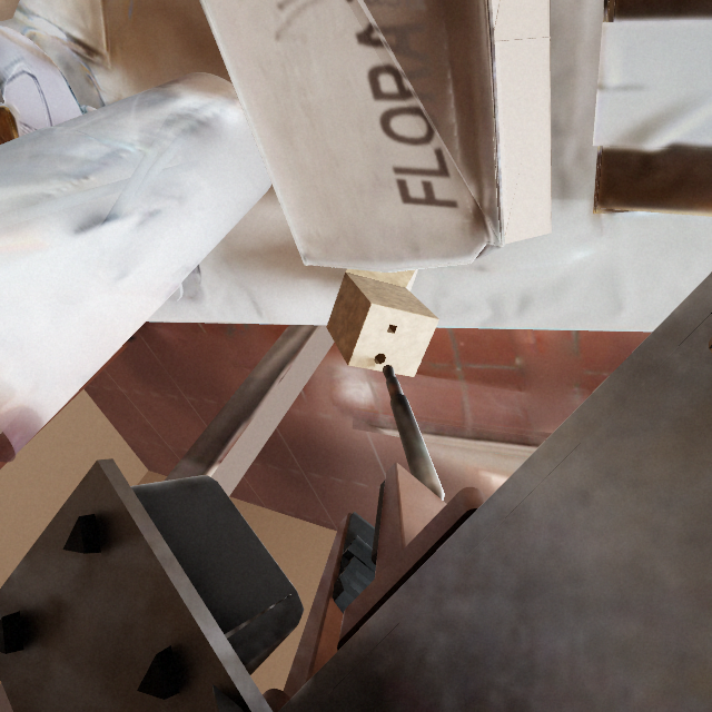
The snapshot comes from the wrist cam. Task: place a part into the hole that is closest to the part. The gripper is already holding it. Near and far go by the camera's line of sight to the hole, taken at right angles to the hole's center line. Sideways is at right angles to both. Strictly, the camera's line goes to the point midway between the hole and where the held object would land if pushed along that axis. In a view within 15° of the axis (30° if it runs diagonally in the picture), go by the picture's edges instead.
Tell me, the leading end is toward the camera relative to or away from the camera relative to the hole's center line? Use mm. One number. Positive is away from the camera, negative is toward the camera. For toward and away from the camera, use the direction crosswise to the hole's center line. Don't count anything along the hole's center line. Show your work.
Leading end at (387,369), hole at (380,358)
Gap along the axis ≈ 10.6 mm
Pushed straight in, it lands at (381,360)
Its miss has a component of 2.5 px away from the camera
Scale that way ≈ 1.37 px/mm
Offset = 2.5 / 1.37 = 1.8 mm
Answer: 1.8
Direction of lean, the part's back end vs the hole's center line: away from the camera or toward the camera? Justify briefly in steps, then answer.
If it were straight, the part would be seen about 37° from end-on
It's seen about 21° from end-on
Its back end leans 37 - 21 = 16° toward the camera, so its leading end points away from the camera
Answer: Toward
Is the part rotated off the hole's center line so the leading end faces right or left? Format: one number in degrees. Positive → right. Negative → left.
6
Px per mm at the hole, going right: 1.7
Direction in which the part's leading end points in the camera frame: [-0.05, -0.31, 0.95]
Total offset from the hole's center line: 1.8 mm
